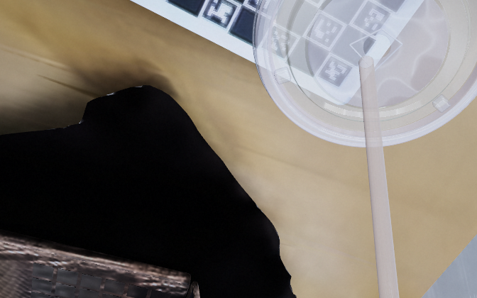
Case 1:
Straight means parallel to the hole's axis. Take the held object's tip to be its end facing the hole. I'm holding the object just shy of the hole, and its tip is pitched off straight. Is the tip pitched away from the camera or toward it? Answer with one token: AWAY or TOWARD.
TOWARD
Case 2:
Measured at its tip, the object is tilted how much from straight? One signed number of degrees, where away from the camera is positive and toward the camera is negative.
-8°
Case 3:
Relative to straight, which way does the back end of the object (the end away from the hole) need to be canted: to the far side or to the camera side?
Camera side
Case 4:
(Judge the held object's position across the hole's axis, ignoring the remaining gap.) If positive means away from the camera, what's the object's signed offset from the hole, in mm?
-4.4 mm
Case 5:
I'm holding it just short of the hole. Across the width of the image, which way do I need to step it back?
To the right.
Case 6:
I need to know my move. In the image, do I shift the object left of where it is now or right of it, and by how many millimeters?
Right of it, 3.8 mm
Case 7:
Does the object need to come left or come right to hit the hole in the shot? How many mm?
Right, 3.8 mm
